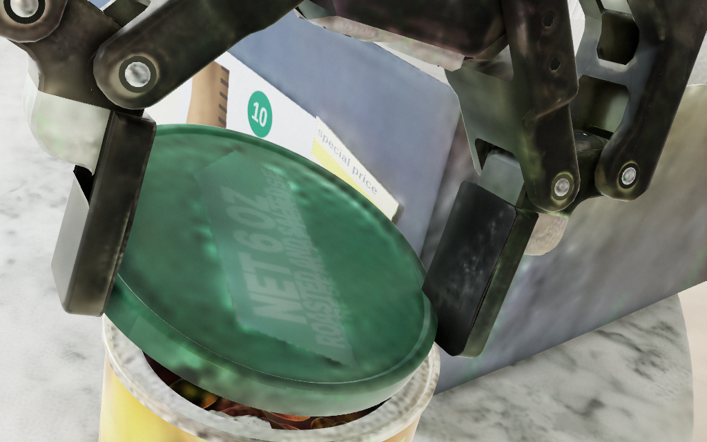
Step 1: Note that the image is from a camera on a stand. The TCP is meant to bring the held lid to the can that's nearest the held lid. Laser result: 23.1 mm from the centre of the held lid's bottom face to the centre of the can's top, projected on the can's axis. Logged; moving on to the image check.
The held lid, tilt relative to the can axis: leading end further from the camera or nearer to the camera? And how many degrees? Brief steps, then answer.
Leading end at (260, 262)
10 mm back along its center line: (277, 231)
If it were straight, that would be at (266, 226)
The difference has a component of 1.6 px nearer to the camera
At about 2.23 px/mm, that's 1.6 / 2.23 = 0.7 mm
Its rear end leans asin(0.7 / 10) = 4° that way, so its leading end points further from the camera
Answer: Further, 4 deg
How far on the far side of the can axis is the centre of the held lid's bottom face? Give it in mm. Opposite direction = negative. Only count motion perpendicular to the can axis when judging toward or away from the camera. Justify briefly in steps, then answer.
Leading end at (260, 262), can at (277, 324)
Gap along the axis ≈ 23.1 mm
Pushed straight on, it lands at (245, 341)
Its miss has a component of 22.2 px nearer to the camera
Scale that way ≈ 2.45 px/mm
Offset = 22.2 / 2.45 = 9.1 mm
Answer: -9.1
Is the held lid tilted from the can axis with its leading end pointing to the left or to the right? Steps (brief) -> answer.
Leading end at (260, 262)
10 mm back along its center line: (277, 231)
If it were straight, that would be at (266, 226)
The difference has a component of 11.5 px to the right
At about 4.44 px/mm, that's 11.5 / 4.44 = 2.6 mm
Its rear end leans asin(2.6 / 10) = 15° that way, so its leading end points to the left
Answer: Left
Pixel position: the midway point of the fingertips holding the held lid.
(269, 369)
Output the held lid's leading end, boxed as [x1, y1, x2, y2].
[67, 143, 424, 415]
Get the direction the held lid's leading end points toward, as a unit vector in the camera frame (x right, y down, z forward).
[-0.45, 0.74, 0.50]
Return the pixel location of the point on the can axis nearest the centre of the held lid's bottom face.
(292, 248)
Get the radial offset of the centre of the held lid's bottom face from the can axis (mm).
11.4 mm
